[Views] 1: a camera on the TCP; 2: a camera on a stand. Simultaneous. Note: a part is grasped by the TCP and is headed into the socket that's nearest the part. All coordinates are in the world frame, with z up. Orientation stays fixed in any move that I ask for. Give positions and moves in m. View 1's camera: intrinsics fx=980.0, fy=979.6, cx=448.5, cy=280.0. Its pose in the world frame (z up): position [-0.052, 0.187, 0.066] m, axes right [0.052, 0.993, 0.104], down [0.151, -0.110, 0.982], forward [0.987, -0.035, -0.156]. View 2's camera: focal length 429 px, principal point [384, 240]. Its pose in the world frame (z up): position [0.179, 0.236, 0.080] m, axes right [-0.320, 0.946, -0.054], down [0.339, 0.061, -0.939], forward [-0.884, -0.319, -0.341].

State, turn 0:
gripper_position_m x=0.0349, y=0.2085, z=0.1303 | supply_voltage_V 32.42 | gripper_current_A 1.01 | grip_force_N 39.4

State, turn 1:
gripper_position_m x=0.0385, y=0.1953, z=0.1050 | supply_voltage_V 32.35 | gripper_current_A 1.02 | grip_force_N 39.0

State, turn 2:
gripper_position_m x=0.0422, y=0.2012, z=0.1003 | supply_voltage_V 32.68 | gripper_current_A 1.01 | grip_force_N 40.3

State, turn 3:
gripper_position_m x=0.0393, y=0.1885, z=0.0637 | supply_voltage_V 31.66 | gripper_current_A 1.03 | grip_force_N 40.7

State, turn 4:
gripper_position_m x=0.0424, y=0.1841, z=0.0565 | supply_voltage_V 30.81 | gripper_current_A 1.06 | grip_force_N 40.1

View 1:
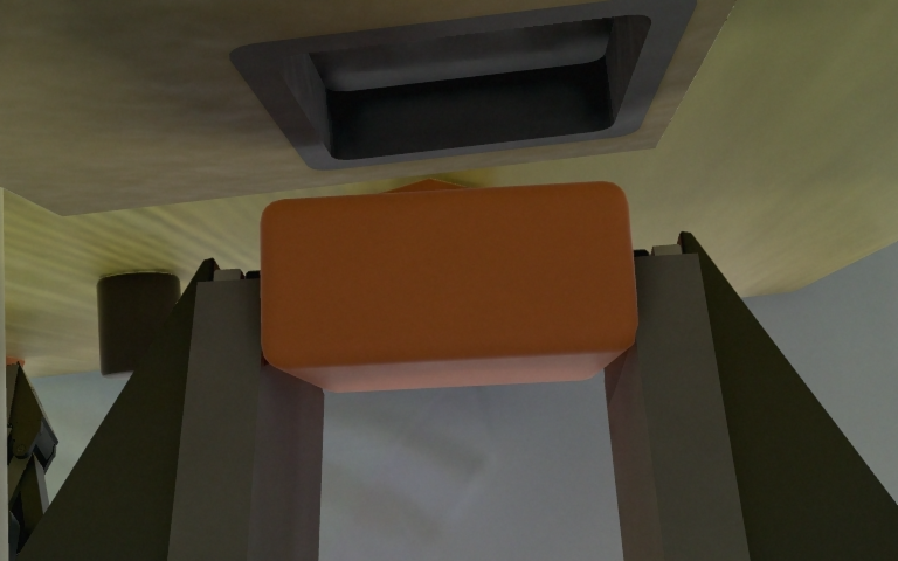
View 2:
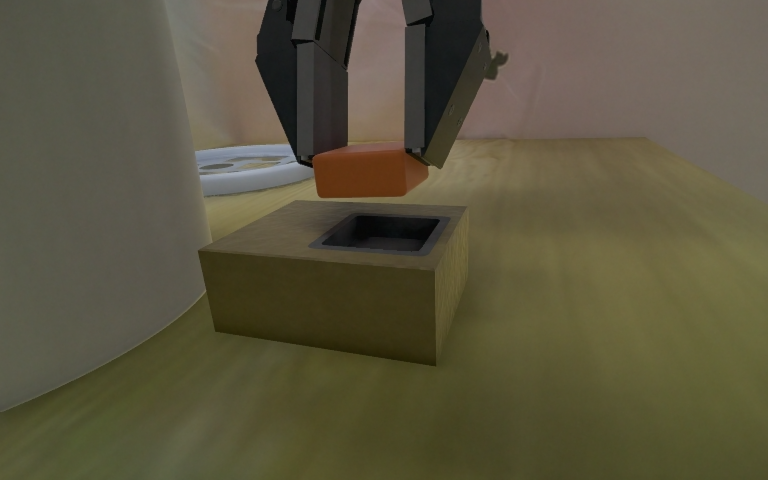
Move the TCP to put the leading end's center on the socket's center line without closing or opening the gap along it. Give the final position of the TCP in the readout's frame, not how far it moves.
x=0.0461, y=0.1874, z=0.0565
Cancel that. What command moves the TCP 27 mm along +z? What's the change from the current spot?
x=0.0000, y=0.0000, z=0.0270
